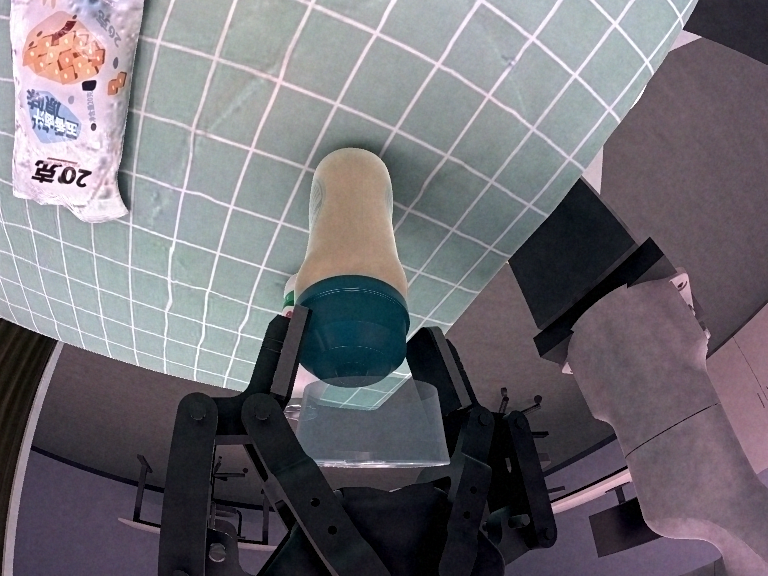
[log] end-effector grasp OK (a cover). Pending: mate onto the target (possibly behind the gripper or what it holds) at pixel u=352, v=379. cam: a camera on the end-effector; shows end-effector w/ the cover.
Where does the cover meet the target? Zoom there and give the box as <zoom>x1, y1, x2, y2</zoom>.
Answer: <zoom>290, 310, 480, 500</zoom>
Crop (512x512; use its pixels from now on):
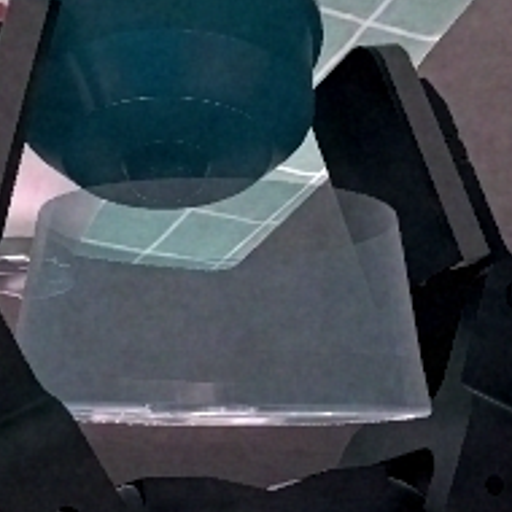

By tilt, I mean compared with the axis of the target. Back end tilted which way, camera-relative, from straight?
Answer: Away from the camera.

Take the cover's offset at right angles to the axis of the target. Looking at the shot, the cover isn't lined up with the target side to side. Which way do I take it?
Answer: Left

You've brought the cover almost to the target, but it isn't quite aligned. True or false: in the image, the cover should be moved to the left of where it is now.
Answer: True

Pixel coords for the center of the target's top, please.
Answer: [168, 186]

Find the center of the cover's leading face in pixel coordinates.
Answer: [217, 225]

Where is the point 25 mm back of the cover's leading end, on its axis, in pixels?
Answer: [216, 411]

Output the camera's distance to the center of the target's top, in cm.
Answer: 13.5 cm

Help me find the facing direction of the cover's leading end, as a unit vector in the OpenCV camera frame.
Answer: [-0.01, -0.87, 0.49]

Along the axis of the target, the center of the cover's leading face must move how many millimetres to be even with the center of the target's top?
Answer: 6.4 mm

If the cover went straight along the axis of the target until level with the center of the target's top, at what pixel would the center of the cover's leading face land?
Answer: [214, 184]
